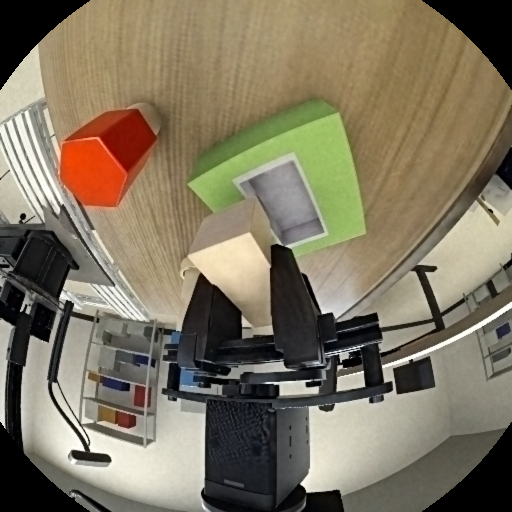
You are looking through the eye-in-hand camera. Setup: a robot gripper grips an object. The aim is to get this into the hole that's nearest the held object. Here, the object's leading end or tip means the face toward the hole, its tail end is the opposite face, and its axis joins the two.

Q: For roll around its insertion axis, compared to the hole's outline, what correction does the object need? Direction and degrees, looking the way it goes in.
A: Counterclockwise 2°

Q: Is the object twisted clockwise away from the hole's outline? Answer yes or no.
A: Yes

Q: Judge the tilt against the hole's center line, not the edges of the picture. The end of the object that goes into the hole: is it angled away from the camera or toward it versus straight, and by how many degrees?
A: Away from the camera, 12°

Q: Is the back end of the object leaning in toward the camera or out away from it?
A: toward

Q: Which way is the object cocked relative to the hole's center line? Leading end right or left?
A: Right

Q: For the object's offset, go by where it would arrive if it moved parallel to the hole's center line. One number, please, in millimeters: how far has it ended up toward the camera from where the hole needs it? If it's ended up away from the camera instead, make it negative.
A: +3.6 mm

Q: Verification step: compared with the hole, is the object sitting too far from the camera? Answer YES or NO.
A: NO
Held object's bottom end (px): (257, 251)
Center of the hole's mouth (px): (288, 210)
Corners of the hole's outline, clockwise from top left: (238, 183), (293, 159), (324, 232), (283, 246)
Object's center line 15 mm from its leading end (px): (254, 271)
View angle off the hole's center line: 42°
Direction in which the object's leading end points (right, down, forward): [0.08, -0.67, 0.73]
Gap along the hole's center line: 35.2 mm
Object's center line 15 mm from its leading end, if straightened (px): (257, 275)
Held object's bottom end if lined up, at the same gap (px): (295, 251)
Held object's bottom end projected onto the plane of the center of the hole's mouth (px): (255, 209)
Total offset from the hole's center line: 21.6 mm
